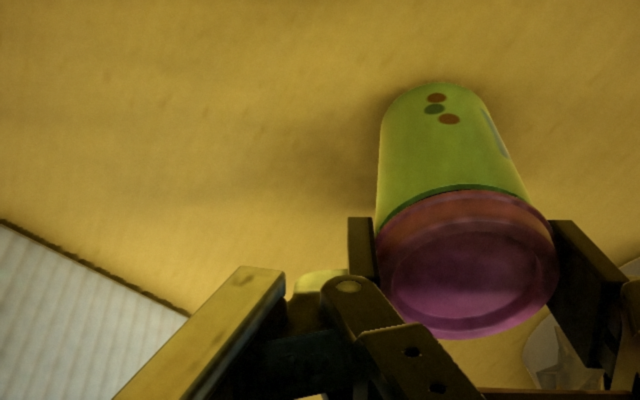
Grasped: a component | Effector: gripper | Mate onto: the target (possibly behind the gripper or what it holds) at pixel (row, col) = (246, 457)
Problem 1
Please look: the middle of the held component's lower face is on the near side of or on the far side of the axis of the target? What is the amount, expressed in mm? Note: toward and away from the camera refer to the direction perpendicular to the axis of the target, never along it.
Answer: far side, 1.8 mm
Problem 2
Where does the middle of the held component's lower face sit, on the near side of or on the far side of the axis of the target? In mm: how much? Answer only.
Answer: far side, 1.8 mm
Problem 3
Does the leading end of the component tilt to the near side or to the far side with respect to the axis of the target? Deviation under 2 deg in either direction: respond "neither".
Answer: neither
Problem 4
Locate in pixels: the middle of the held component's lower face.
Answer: (460, 259)
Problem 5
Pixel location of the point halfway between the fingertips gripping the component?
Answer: (454, 248)
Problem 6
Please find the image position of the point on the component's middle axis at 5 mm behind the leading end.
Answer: (463, 273)
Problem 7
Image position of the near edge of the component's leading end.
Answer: (446, 191)
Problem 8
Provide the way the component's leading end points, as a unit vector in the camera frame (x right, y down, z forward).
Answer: [0.02, -0.65, 0.76]
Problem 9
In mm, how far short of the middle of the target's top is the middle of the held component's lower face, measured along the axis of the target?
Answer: 2.9 mm
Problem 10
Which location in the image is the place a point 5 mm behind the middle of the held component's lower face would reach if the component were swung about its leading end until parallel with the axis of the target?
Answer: (462, 273)
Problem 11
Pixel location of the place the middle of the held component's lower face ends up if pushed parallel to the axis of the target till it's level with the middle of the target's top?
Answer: (458, 251)
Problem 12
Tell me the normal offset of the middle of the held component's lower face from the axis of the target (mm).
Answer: 1.8 mm
